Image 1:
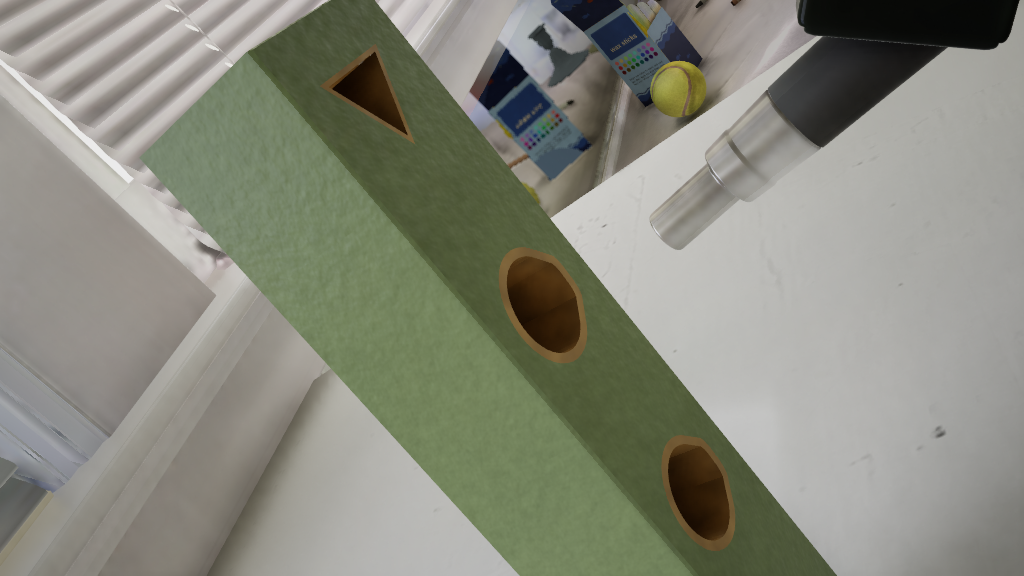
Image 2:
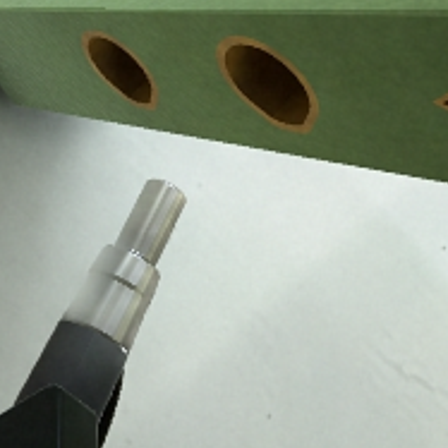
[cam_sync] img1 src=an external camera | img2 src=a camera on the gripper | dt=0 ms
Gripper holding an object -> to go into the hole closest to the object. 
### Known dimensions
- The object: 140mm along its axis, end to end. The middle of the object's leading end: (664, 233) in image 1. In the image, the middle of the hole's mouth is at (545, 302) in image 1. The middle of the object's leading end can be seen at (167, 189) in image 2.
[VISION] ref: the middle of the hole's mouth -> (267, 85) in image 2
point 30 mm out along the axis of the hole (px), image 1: (713, 211)
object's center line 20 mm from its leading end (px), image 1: (781, 130)
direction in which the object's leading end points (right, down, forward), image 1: [-0.65, 0.61, 0.46]
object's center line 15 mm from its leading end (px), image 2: (118, 288)
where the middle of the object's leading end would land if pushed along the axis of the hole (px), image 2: (267, 76)
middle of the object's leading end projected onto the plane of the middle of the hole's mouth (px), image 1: (536, 303)
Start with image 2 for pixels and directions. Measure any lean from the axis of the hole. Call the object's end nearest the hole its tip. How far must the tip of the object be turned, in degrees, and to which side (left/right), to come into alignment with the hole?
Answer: 14 degrees, right
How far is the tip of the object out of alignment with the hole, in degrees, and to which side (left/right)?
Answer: 14 degrees, left
